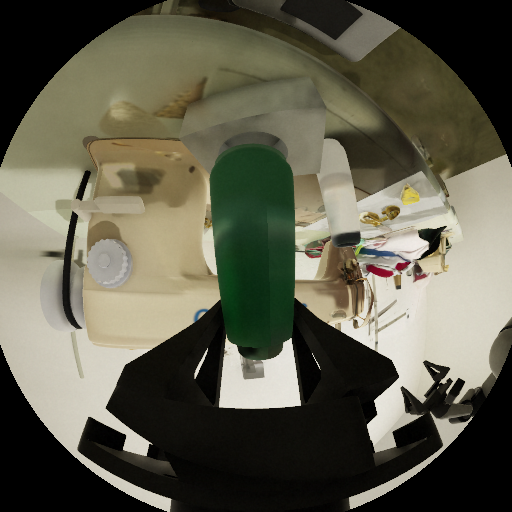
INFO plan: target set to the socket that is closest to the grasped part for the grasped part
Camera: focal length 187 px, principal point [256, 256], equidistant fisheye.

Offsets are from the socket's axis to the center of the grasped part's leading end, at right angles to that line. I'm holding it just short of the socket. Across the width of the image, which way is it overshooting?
To the left.
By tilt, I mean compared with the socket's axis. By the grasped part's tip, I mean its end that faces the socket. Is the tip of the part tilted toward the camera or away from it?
toward
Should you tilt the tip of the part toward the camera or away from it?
away
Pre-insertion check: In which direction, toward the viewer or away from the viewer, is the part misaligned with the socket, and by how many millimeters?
Toward the viewer, 16 mm
